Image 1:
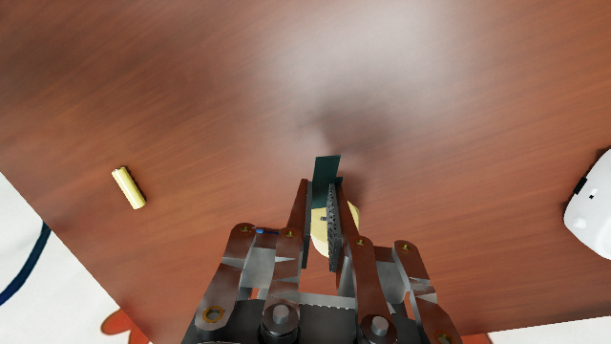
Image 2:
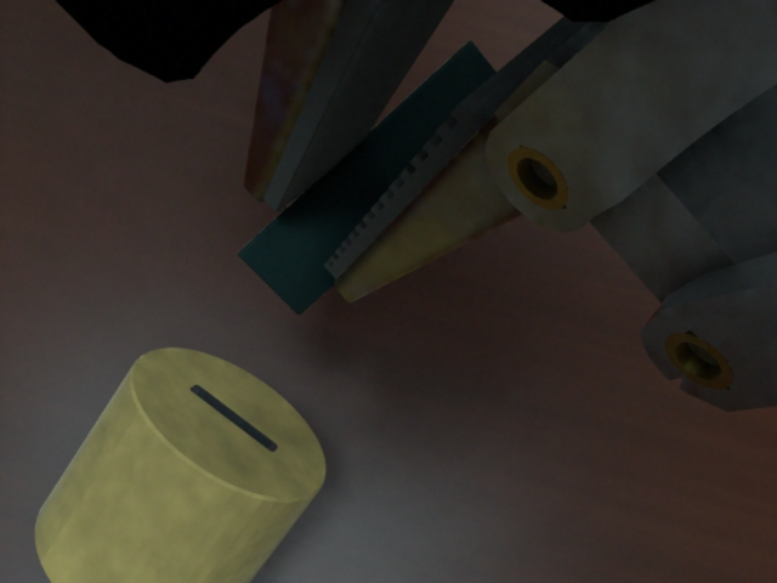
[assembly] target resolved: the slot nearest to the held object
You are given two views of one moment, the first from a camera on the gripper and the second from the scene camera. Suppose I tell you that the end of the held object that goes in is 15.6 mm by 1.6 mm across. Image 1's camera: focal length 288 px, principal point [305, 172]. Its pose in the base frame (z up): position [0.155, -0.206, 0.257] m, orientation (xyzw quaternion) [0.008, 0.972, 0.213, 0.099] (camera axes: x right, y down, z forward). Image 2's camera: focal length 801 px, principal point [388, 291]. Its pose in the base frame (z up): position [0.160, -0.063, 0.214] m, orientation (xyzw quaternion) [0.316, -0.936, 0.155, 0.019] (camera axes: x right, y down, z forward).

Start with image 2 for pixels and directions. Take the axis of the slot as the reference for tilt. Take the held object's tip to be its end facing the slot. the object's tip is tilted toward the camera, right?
yes
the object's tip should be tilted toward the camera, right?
no
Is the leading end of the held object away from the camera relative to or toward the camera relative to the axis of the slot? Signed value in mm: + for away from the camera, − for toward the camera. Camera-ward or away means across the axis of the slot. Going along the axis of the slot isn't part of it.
-2
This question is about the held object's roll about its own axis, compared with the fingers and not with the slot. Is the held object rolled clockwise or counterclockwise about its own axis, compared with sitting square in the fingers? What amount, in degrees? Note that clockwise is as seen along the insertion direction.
16° counterclockwise
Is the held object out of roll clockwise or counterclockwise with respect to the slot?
Counterclockwise
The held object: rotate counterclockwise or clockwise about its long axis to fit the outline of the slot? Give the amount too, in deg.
18° clockwise
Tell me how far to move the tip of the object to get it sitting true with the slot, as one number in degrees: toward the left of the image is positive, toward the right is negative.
-13°
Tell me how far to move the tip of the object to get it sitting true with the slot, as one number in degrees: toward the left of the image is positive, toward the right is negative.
-13°
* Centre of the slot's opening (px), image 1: [332, 218]
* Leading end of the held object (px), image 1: [318, 207]
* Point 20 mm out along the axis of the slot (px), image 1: [330, 207]
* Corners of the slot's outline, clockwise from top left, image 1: [321, 216], [342, 217], [342, 221], [321, 220]
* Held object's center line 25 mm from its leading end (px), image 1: [322, 186]
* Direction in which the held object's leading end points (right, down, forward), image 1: [-0.08, 0.67, 0.74]
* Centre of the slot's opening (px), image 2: [234, 417]
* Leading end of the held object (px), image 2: [268, 285]
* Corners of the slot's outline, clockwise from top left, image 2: [194, 392], [201, 387], [273, 442], [267, 448]
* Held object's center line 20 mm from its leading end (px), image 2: [352, 208]
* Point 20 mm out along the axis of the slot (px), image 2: [291, 335]
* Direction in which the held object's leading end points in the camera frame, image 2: [-0.74, 0.66, 0.09]
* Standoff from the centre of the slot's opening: 26 mm
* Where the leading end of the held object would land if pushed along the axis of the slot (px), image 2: [192, 397]
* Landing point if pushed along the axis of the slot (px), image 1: [322, 222]
